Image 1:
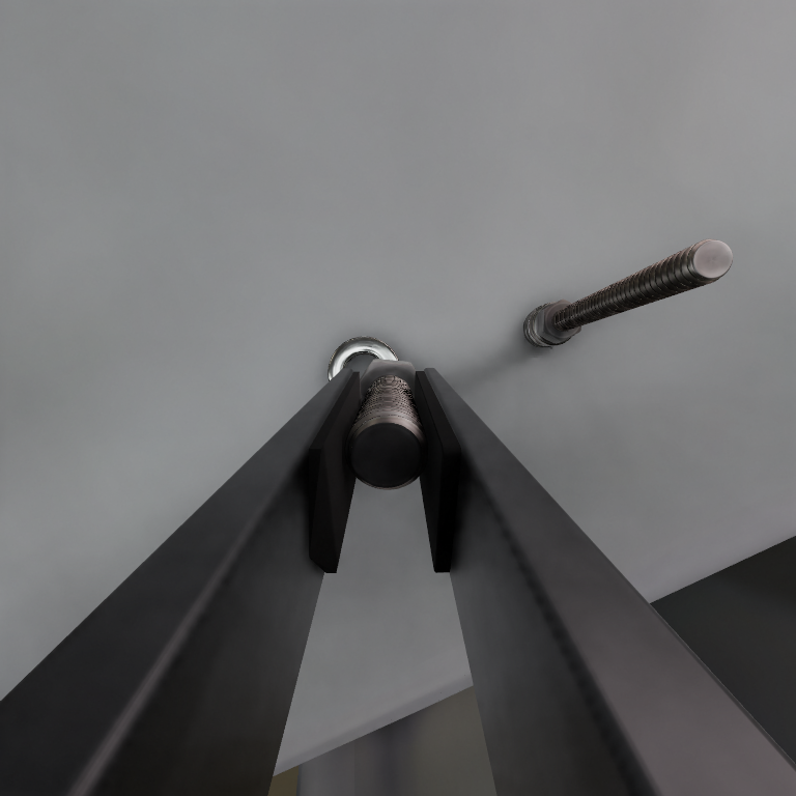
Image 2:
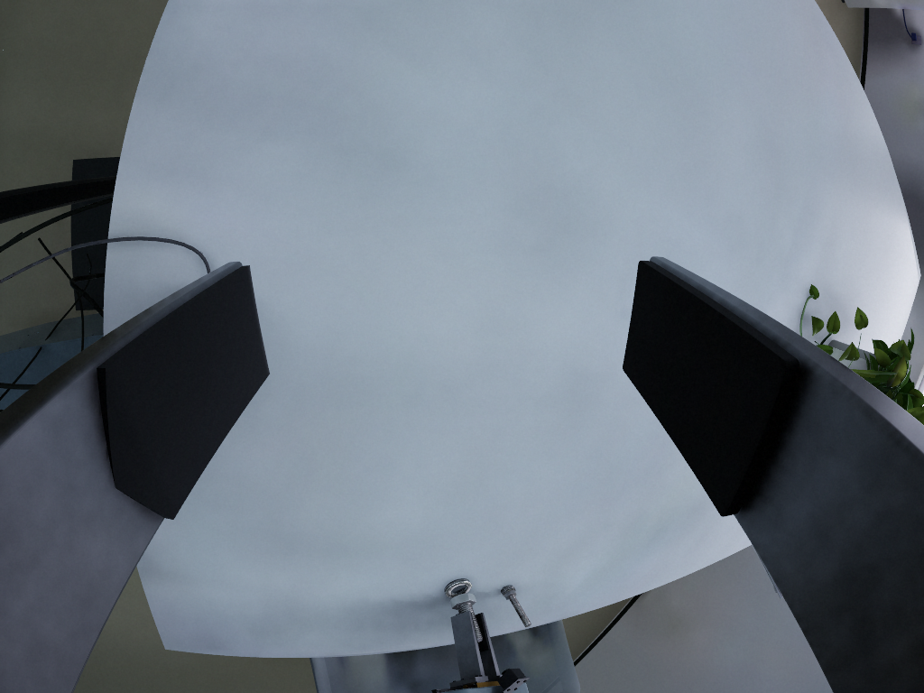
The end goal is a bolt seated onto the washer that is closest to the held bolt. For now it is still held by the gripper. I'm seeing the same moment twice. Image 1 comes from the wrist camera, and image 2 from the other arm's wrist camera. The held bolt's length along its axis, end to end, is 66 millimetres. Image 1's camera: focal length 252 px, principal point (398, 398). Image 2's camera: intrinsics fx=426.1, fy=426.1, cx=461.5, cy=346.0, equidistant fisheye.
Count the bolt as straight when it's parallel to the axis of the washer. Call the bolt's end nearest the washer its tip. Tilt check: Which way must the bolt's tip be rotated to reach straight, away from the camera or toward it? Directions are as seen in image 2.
The tip must be rotated 9° away from the camera.
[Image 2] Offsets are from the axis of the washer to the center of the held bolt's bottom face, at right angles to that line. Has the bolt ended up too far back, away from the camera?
Yes
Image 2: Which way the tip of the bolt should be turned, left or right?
It should be turned to the left.
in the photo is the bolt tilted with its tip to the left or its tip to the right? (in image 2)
right
